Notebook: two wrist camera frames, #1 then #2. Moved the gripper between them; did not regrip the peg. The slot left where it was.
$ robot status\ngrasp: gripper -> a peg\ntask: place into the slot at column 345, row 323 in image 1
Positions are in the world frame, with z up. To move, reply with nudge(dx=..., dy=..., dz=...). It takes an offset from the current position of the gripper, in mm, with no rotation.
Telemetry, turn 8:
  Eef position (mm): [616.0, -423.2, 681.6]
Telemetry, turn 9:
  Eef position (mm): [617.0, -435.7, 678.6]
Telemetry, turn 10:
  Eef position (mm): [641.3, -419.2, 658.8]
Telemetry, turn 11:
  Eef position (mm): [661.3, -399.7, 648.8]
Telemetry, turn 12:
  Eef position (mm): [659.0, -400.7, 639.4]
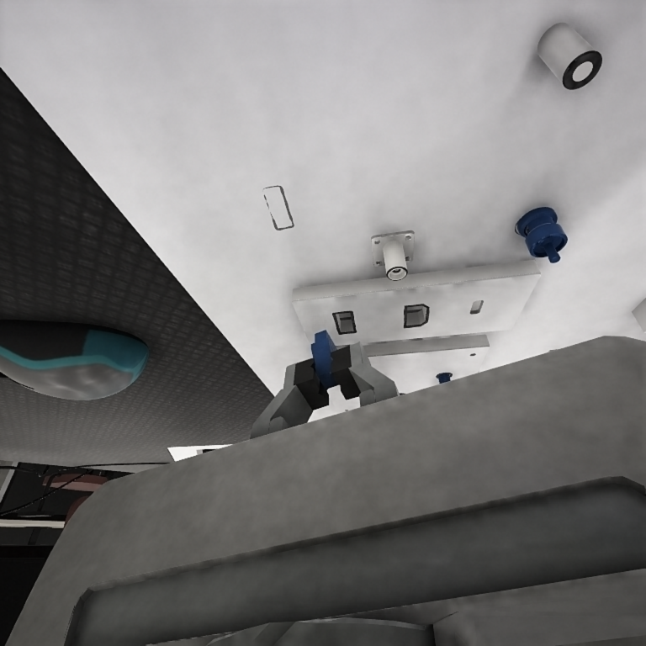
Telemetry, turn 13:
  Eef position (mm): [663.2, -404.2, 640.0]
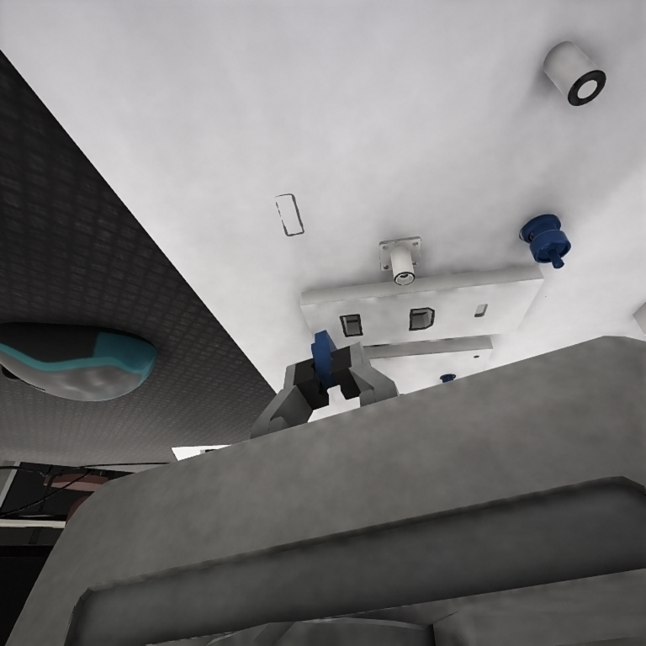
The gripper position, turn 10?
[641.3, -419.2, 658.8]
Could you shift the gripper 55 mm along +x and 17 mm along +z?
nudge(dx=55.0, dy=0.0, dz=17.0)
